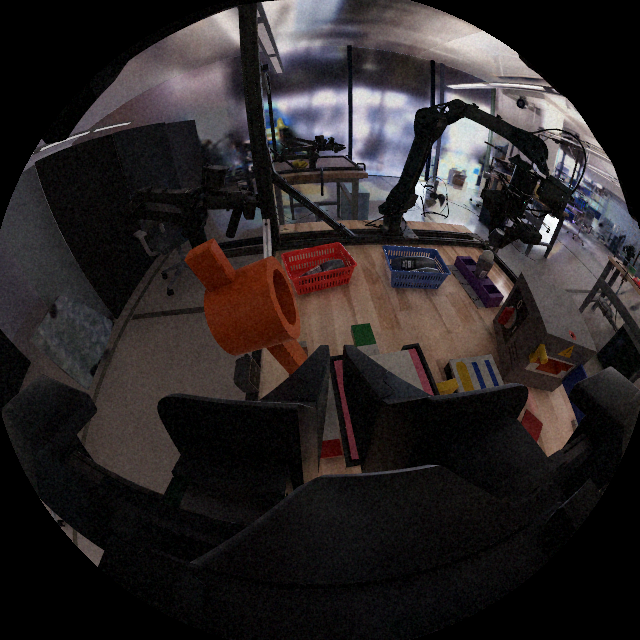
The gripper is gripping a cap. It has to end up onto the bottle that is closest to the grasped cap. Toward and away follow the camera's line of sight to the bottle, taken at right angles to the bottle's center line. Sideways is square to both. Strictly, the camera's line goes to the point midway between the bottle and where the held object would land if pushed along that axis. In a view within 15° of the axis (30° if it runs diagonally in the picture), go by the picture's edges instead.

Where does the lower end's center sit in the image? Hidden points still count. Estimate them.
(495, 241)
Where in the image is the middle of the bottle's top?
(490, 251)
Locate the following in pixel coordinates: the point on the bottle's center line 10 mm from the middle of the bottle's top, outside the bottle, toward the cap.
(491, 247)
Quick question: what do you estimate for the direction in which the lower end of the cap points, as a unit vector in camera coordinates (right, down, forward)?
[0.02, 0.55, 0.84]
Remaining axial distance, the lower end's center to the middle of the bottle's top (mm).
Hard to tell from this far: probably 0 to 54 mm. A closer look would help.
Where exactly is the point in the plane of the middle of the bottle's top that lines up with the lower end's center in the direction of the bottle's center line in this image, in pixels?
(491, 251)
